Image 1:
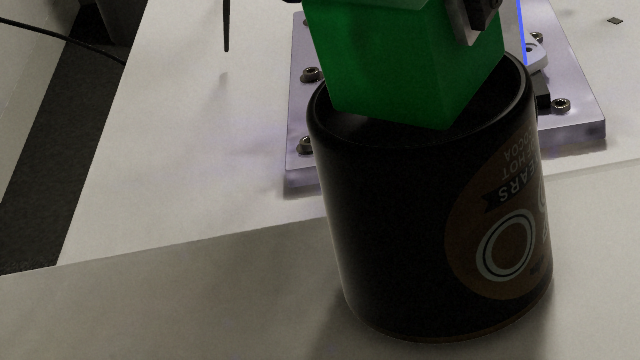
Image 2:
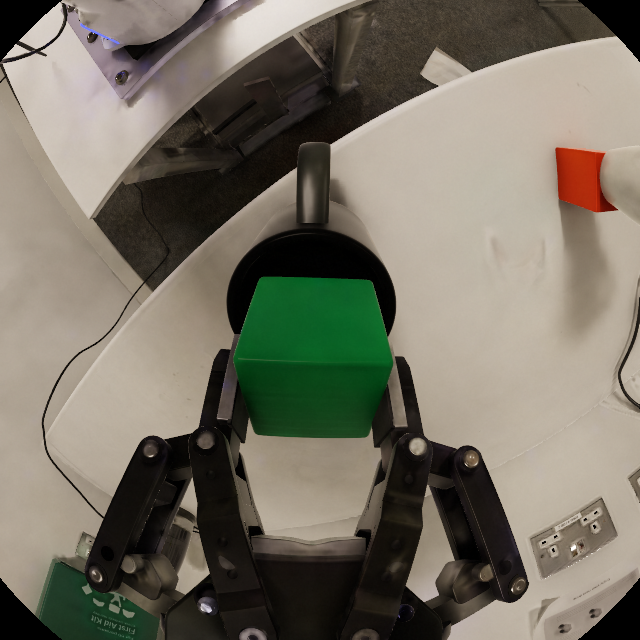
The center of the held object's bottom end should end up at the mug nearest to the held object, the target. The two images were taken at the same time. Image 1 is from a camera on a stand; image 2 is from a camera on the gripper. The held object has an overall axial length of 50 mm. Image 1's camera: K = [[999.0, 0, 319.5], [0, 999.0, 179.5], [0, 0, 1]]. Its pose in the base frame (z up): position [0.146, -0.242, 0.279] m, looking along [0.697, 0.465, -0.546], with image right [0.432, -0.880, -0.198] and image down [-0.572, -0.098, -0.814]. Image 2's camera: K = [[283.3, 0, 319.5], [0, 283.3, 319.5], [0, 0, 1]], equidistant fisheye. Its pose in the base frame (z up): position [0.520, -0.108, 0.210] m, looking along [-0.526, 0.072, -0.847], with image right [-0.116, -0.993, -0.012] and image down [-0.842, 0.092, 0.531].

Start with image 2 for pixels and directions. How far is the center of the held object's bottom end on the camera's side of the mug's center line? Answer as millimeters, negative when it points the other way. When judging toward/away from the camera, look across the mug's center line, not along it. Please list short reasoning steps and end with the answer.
Image 2: leading end at [314, 320], mug at [310, 317]
Image 1: leading end at [419, 82], mug at [415, 90]
Let g be the gap along the axis, d the offset away from image 2's camera, and s the offset to the right in image 2
s ≈ 2.3 mm
In image 2 it looks 1.5 mm out along the axis: 0.52 g + 0.85 d - 0.01 s = 1.5
In image 1 it looks 2.6 mm out along the axis: 0.87 g - 0.39 d - 0.29 s = 2.6
Solving: g = 3.6 mm, d = -0.4 mm
So: +0.4

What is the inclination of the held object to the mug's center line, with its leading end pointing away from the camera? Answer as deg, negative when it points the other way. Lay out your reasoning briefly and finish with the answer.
If it were straight, the held object would be seen about 32° from end-on
It's seen about 39° from end-on
Its tail end leans 39 - 32 = 7° away from the camera, so its leading end points toward the camera
So: -7

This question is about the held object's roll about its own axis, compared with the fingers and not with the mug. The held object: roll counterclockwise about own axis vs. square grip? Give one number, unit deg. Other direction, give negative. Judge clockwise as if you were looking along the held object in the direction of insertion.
+1

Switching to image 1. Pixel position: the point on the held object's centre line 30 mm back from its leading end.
[404, 15]

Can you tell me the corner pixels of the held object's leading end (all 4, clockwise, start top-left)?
[396, 38], [507, 53], [447, 133], [332, 111]

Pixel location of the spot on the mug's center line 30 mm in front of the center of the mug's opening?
[403, 19]

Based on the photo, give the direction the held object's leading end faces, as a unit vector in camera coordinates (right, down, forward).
[0.25, 0.74, 0.62]

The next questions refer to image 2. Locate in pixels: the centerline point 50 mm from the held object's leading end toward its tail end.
[312, 409]

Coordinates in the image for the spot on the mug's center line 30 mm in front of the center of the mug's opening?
[307, 355]

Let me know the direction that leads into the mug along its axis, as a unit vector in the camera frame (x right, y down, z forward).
[0.01, -0.53, 0.85]

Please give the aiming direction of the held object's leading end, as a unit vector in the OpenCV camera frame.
[0.00, -0.63, 0.78]

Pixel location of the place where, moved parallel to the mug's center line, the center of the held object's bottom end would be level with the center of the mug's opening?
[314, 316]

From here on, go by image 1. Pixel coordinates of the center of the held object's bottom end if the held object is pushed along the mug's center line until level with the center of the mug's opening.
[421, 90]

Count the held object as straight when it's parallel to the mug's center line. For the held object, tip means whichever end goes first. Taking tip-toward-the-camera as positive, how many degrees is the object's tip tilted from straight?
-6 degrees
